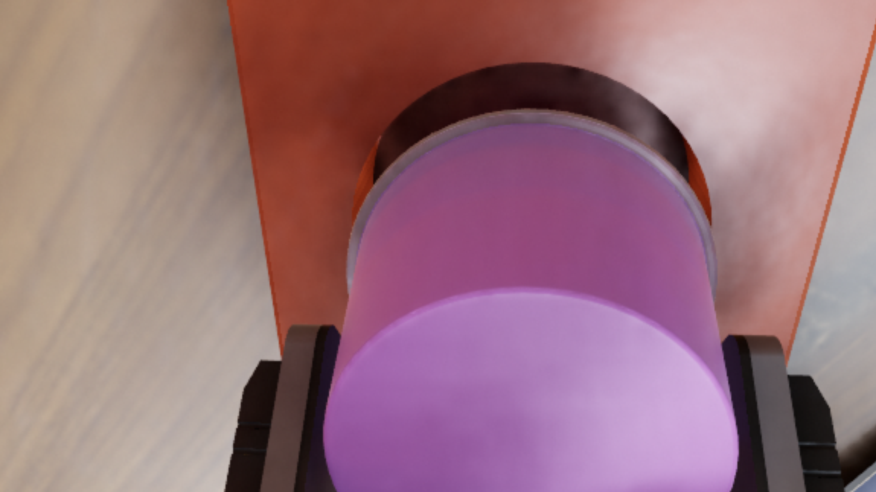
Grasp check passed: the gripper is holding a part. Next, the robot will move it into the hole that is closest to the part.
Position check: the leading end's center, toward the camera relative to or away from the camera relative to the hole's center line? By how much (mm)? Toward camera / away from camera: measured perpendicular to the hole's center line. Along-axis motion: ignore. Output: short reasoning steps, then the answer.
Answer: Leading end at (527,283), hole at (527,241)
Gap along the axis ≈ 11.0 mm
Pushed straight in, it lands at (527,258)
Its miss has a component of 17.1 px away from the camera
Scale that way ≈ 3.96 px/mm
Offset = 17.1 / 3.96 = 4.3 mm
So: away, 4.3 mm
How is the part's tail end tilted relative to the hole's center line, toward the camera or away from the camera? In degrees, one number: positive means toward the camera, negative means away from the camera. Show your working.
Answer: If it were straight, the part would be seen about 31° from end-on
It's seen about 30° from end-on
Its tail end leans 31 - 30 = 1° toward the camera, so its leading end points away from the camera
So: +1
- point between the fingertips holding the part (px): (525,351)
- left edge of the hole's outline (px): (352,240)
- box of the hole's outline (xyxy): [352, 62, 710, 382]
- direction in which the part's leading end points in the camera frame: [0.10, -0.47, 0.88]
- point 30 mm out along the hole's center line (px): (526,316)
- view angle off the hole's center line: 28°
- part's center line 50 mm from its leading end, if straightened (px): (525,456)
